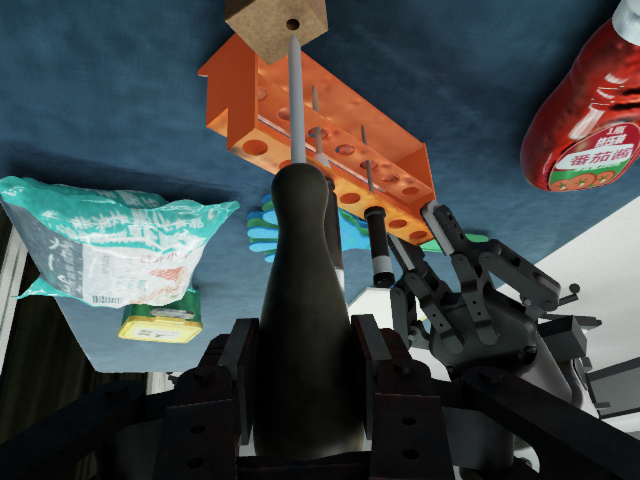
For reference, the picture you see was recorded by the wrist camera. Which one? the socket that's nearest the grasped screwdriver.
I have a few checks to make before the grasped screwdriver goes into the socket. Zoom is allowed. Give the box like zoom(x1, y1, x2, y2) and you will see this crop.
zoom(250, 0, 350, 100)
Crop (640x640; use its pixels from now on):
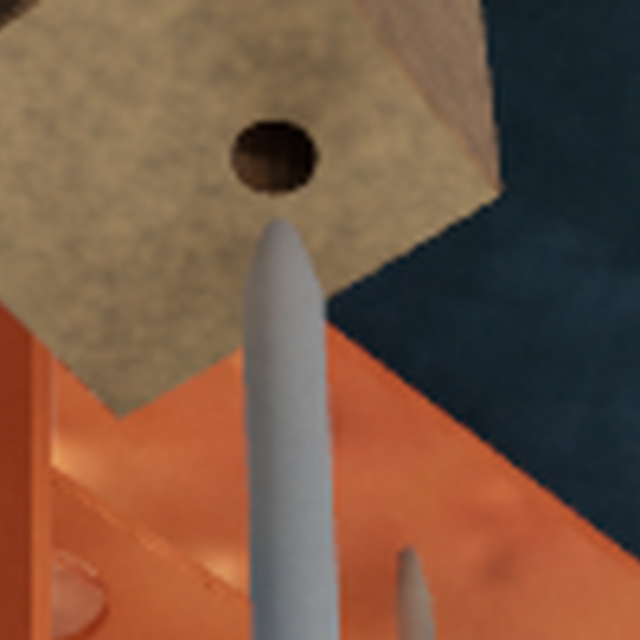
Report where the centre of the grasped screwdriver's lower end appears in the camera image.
(279,234)
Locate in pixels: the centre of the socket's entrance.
(274,157)
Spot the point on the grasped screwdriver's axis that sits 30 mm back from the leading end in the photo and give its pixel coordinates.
(291,529)
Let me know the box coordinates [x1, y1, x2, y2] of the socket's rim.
[230, 119, 318, 195]
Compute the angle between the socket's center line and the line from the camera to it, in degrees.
38°
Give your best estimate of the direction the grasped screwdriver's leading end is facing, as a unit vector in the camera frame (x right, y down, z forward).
[-0.05, -0.87, 0.49]
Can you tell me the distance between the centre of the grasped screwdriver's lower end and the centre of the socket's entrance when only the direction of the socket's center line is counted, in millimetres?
6.1 mm
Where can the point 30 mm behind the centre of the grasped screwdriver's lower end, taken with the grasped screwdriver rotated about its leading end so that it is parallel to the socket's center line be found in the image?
(298,540)
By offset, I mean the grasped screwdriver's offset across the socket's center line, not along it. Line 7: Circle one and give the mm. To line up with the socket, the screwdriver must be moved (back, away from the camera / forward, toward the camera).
Forward, toward the camera, 1.5 mm
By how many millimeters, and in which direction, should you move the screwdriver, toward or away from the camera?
1.5 mm toward the camera
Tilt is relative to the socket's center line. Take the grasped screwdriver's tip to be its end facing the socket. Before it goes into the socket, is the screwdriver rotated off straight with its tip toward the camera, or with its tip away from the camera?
It's rotated with its tip away from the camera.
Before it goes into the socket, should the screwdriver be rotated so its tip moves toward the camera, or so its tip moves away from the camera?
It should be rotated so its tip moves toward the camera.
